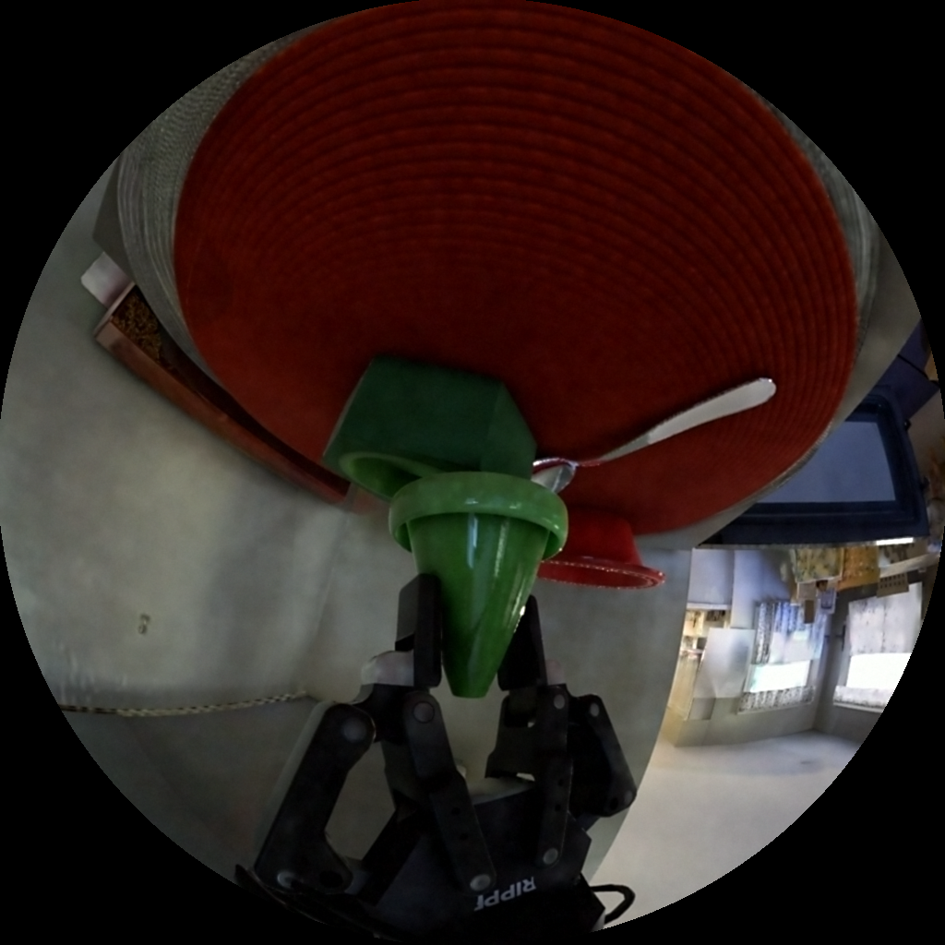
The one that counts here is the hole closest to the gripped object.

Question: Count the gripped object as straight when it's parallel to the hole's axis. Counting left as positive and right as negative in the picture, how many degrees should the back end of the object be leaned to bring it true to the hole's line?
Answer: 9°
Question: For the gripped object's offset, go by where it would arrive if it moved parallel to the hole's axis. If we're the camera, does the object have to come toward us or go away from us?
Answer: away from us
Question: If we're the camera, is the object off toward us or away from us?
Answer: toward us
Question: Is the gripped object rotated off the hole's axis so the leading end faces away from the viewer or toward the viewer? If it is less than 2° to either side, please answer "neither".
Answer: Away
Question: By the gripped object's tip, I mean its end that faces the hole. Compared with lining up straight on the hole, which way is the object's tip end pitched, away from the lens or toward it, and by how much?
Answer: Away from the lens, 12°
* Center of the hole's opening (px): (415,490)
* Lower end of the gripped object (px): (478,515)
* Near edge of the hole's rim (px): (414,465)
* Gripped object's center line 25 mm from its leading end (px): (475,576)
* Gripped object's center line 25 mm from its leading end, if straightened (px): (463,576)
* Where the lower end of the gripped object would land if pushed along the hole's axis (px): (484,490)
